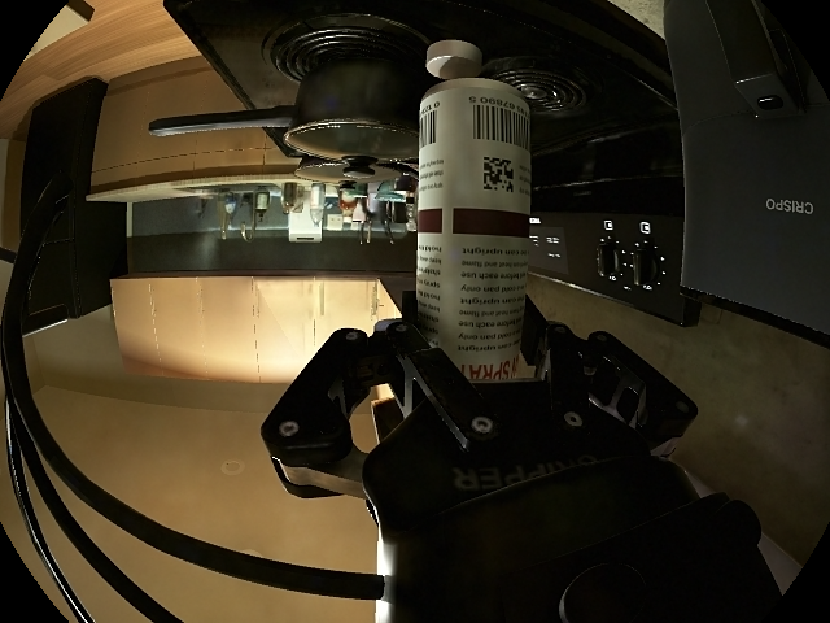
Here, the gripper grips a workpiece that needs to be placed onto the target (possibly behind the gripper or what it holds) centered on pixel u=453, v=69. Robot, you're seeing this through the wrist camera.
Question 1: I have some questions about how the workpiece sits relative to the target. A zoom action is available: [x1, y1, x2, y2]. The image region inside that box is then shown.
[310, 0, 620, 310]
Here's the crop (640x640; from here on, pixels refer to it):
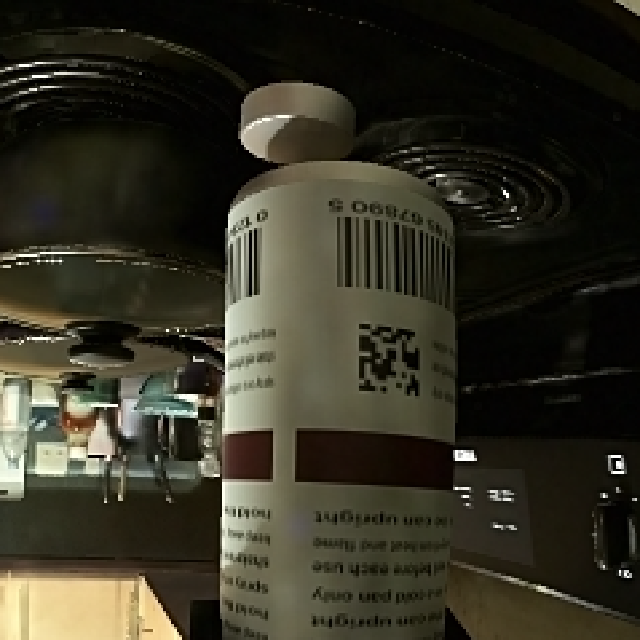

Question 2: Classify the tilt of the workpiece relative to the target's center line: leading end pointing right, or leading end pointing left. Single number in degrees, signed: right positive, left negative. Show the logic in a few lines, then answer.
Leading end at (339, 205)
50 mm back along its center line: (340, 403)
If it were straight, that would be at (329, 402)
The difference has a component of 10.5 px right
At about 4.36 px/mm, that's 10.5 / 4.36 = 2.4 mm
Its back end leans asin(2.4 / 50) = 3° that way, so its leading end points left
Final answer: -3

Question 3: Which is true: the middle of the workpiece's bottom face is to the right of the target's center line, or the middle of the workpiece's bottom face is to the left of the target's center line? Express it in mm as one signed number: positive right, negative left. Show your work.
Leading end at (339, 205), target at (296, 143)
Gap along the axis ≈ 11.2 mm
Pushed straight on, it lands at (341, 166)
Its miss has a component of 45.2 px right
Scale that way ≈ 4.29 px/mm
Offset = 45.2 / 4.29 = 10.5 mm
Final answer: +10.5

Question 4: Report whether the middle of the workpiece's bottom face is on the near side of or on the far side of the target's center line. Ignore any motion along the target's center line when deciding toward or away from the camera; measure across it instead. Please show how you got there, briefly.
Leading end at (339, 205), target at (296, 143)
Gap along the axis ≈ 11.2 mm
Pushed straight on, it lands at (341, 166)
Its miss has a component of 19.4 px to the far side
Scale that way ≈ 1.87 px/mm
Offset = 19.4 / 1.87 = 10.4 mm
Final answer: Far side

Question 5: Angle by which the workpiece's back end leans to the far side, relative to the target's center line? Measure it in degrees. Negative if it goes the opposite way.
0
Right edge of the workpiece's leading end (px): (444, 212)
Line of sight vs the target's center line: 61°
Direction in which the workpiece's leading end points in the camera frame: [0.02, -0.97, -0.24]
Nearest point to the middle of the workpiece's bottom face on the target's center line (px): (294, 184)
